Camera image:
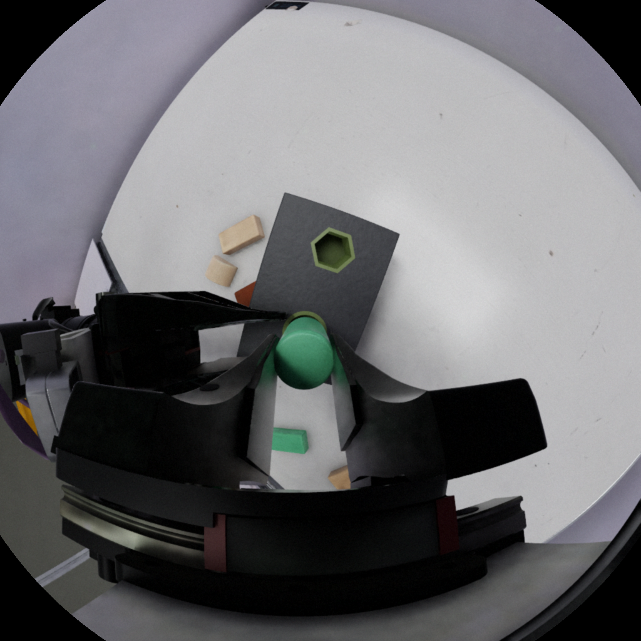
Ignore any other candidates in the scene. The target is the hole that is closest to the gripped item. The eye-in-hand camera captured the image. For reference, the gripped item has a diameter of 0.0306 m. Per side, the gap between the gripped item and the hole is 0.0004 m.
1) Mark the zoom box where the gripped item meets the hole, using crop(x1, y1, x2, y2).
crop(240, 270, 390, 420)
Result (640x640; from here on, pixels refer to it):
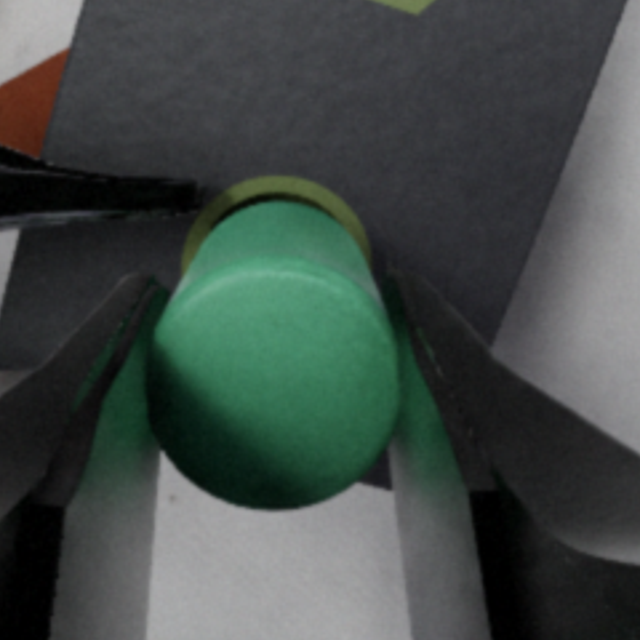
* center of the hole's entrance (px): (276, 269)
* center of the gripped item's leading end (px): (279, 291)
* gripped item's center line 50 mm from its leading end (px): (275, 364)
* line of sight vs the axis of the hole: 20°
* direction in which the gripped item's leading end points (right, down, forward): [-0.05, -0.11, 0.99]
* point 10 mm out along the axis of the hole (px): (276, 286)
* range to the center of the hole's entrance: 22.3 cm
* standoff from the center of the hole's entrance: 33.7 mm
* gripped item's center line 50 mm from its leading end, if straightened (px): (280, 432)
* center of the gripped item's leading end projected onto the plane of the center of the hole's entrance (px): (279, 230)

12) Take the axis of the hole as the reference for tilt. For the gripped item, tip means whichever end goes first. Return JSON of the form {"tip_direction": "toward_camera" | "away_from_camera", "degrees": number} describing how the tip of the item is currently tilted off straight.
{"tip_direction": "away_from_camera", "degrees": 10}

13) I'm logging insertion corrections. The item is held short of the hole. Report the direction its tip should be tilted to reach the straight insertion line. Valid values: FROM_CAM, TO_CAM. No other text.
TO_CAM

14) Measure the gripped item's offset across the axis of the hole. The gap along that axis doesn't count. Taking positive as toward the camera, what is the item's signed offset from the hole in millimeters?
+8.0 mm

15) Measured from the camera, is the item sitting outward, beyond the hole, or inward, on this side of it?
Inward
